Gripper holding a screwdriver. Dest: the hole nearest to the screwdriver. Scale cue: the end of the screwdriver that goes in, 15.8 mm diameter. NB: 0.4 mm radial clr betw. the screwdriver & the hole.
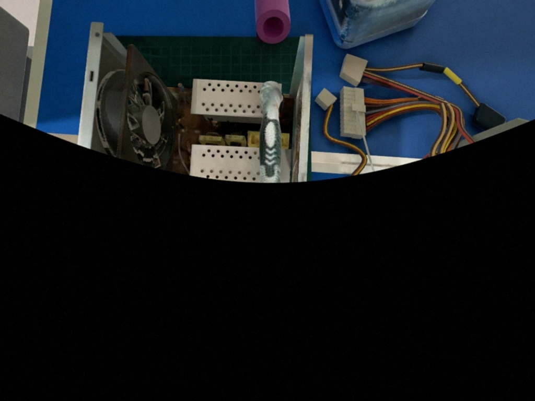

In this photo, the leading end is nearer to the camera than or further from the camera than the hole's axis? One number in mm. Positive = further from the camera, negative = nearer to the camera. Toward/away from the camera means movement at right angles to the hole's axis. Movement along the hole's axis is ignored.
-0.7
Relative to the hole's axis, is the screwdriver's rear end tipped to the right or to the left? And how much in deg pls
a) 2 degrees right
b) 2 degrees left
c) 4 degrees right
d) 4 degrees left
d
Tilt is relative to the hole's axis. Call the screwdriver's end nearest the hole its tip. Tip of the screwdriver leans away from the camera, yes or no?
No
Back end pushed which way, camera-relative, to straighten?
Toward the camera.
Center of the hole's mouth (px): (273, 27)
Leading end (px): (270, 87)
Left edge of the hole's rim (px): (262, 29)
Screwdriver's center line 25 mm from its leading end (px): (270, 119)
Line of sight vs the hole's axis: 37 degrees
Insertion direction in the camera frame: [-0.05, -0.96, 0.28]
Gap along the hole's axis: 57.3 mm
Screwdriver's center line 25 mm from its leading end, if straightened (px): (272, 117)
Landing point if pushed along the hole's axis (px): (266, 27)
